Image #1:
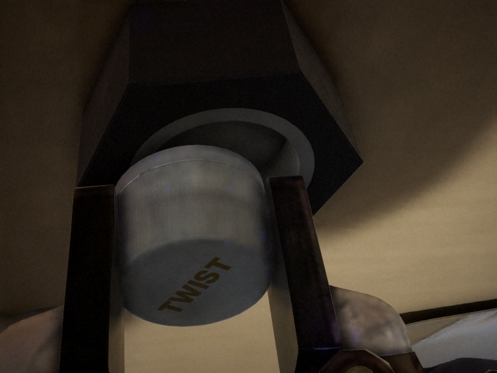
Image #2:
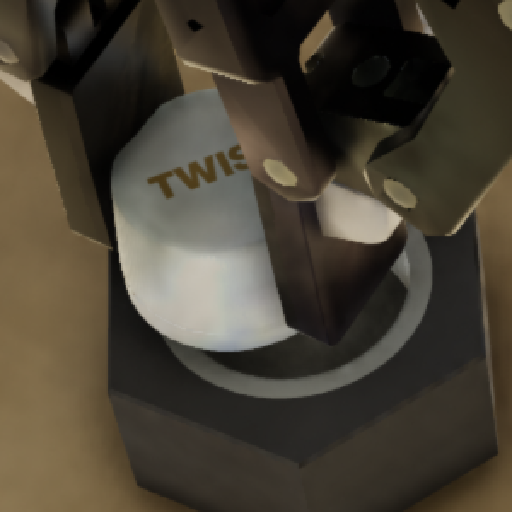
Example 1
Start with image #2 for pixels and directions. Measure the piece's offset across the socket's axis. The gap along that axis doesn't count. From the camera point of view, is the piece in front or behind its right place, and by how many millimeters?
Behind, 3 mm
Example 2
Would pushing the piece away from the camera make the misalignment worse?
Yes
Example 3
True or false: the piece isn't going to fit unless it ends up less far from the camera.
True
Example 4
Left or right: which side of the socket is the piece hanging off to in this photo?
left
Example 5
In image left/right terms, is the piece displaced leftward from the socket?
Yes
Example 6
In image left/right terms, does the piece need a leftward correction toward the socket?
No
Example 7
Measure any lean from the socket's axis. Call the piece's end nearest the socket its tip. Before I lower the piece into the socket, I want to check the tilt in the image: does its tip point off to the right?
No
